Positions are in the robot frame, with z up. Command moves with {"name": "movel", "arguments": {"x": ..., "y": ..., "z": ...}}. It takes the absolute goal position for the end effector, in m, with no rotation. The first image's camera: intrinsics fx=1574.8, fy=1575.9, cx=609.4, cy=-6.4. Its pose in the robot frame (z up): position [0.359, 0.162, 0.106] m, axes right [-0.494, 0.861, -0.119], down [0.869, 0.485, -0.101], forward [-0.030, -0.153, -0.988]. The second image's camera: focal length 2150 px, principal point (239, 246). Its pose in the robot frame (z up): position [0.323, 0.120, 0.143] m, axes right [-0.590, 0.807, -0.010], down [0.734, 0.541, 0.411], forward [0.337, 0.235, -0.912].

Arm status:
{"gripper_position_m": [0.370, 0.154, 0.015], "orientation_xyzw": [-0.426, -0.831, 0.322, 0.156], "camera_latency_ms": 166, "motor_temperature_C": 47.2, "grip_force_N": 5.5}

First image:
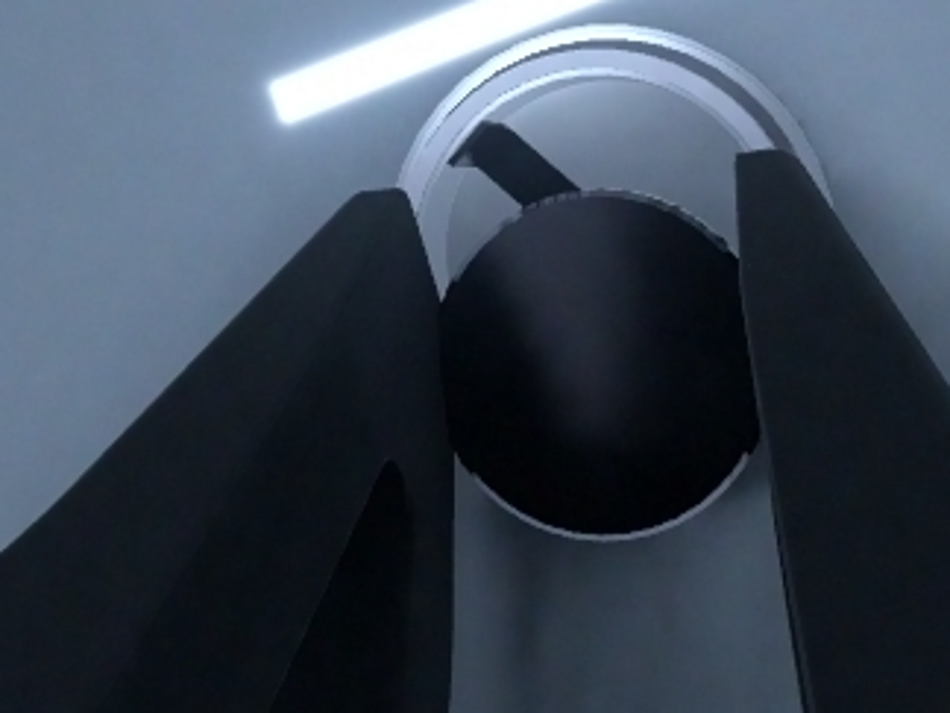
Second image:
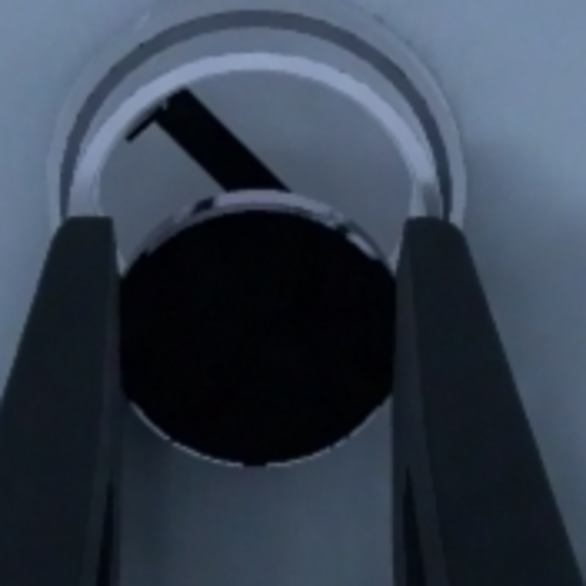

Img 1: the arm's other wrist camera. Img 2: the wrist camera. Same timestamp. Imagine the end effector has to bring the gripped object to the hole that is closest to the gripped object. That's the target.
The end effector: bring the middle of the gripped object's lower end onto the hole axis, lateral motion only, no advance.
{"name": "movel", "arguments": {"x": 0.365, "y": 0.150, "z": 0.015}}
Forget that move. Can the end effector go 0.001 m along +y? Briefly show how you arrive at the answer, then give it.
Now at [0.370, 0.154, 0.015]
Move by [0.000, 0.001, 0.000]
x: 0.370 + 0.000 = 0.370
y: 0.154 + 0.001 = 0.155
z: 0.015 + 0.000 = 0.015
Answer: {"name": "movel", "arguments": {"x": 0.370, "y": 0.155, "z": 0.015}}
